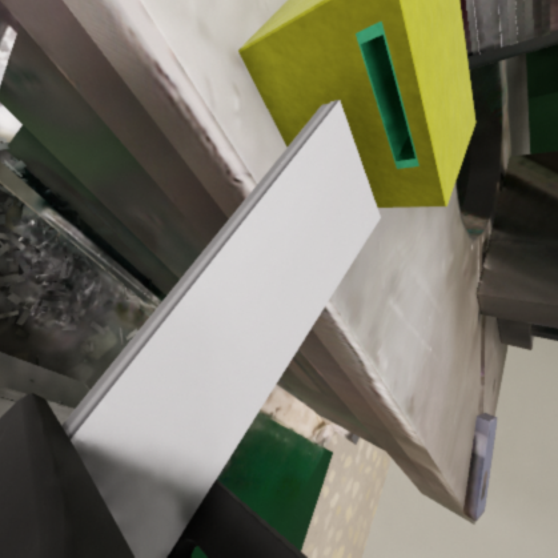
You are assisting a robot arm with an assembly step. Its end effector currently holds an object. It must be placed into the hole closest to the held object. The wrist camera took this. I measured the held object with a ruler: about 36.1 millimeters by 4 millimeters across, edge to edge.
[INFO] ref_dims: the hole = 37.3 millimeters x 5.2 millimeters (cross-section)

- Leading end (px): [354, 166]
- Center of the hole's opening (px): [390, 106]
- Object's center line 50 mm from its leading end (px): [236, 335]
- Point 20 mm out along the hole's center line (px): [365, 152]
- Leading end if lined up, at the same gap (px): [357, 166]
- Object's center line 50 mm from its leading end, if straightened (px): [257, 345]
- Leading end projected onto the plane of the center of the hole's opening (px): [387, 106]

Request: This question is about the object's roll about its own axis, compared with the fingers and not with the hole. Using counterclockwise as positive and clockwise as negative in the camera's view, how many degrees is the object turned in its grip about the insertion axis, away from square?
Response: -2°

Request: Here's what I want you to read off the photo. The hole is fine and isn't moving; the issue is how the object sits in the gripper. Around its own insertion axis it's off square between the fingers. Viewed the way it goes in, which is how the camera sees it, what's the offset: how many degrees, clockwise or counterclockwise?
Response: 2 degrees clockwise

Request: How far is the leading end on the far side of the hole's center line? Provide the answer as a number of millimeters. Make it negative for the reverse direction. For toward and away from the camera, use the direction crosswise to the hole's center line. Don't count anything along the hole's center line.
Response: +0.3

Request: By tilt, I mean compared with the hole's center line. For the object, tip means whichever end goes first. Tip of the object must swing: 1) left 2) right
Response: 1

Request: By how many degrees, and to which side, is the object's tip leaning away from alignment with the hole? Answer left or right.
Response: 5 degrees, right

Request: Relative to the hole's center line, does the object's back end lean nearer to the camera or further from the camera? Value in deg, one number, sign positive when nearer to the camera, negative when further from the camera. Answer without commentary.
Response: -5

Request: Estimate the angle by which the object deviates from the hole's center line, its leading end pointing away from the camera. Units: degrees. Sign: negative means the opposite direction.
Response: -5

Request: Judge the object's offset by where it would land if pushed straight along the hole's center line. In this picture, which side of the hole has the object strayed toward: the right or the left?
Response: It has strayed toward the left.

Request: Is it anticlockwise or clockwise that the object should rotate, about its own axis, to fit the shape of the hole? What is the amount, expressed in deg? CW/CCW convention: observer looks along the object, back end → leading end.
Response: Anticlockwise, 2 degrees

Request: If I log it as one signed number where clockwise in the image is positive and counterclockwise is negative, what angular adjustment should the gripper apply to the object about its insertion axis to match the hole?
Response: -2°
